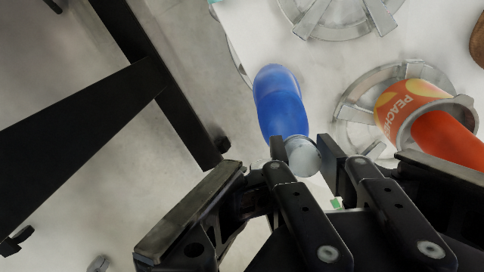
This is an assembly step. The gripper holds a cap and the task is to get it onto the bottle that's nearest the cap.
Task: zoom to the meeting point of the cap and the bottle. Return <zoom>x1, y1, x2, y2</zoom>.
<zoom>230, 90, 370, 230</zoom>
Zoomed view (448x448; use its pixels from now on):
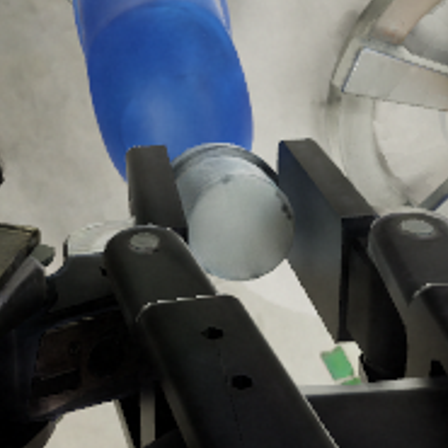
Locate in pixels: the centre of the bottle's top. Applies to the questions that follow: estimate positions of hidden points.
(182, 152)
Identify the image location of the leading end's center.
(214, 205)
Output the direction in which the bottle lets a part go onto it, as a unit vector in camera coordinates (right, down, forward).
[0.05, -0.43, 0.90]
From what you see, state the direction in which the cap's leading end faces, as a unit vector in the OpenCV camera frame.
[0.01, -0.10, 0.99]
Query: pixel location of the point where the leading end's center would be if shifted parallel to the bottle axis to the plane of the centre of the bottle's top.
(194, 127)
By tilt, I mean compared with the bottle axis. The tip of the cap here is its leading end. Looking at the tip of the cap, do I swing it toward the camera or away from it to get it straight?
Toward
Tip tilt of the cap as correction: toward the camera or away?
As correction, the tip should be tilted 19° toward the camera.
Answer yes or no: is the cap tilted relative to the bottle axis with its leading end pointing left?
yes
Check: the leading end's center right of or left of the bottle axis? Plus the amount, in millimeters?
right, 4.0 mm
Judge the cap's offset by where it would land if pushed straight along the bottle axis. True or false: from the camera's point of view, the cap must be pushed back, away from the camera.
True
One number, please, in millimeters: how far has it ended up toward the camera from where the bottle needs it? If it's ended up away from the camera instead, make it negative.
+5.7 mm
